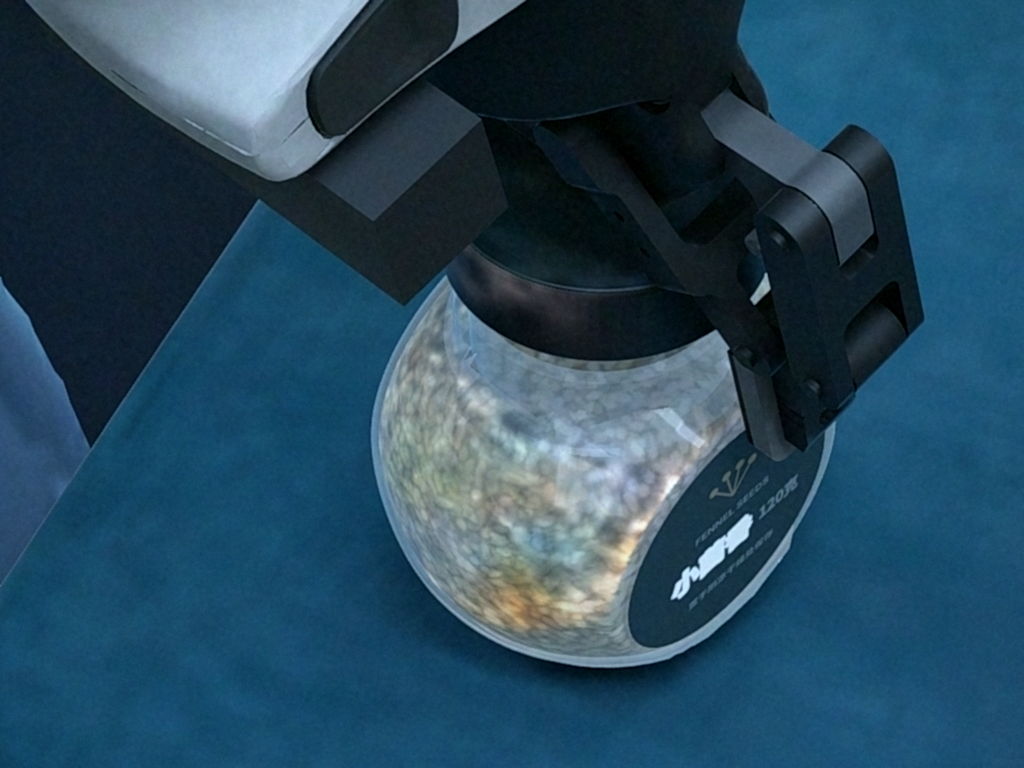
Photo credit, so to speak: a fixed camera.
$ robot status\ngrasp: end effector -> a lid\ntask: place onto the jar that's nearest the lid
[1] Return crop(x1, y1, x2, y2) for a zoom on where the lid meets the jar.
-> crop(380, 0, 930, 550)
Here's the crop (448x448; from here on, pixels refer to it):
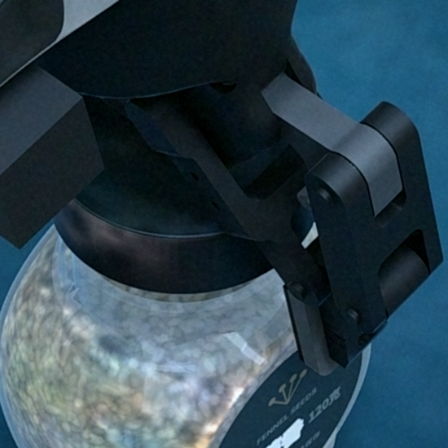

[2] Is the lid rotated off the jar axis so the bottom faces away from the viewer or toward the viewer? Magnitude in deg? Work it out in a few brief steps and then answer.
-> Bottom at (184, 193)
10 mm back along its center line: (183, 165)
If it were straight, that would be at (184, 167)
The difference has a component of 2.7 px away from the viewer
At about 3.27 px/mm, that's 2.7 / 3.27 = 0.8 mm
Its upper end leans asin(0.8 / 10) = 5° that way, so its bottom points toward the viewer
Answer: Toward, 5°

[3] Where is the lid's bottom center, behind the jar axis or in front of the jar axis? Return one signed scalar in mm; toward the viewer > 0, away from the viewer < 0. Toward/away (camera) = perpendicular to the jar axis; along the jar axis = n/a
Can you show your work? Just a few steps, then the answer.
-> Bottom at (184, 193), jar at (181, 212)
Gap along the axis ≈ 5.7 mm
Pushed straight on, it lands at (184, 208)
Its miss has a component of 3.8 px away from the viewer
Scale that way ≈ 3.26 px/mm
Offset = 3.8 / 3.26 = 1.2 mm
Answer: -1.2

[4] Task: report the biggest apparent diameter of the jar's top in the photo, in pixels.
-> 250 px

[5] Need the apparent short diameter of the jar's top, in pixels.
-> 197 px

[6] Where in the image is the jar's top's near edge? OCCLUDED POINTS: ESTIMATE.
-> (183, 313)

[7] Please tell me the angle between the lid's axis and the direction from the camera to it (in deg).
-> 43°

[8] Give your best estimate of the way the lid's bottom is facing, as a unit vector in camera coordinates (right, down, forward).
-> [0.04, 0.65, 0.76]

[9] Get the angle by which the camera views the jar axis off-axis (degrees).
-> 38°

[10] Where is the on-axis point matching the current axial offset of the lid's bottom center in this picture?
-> (181, 197)
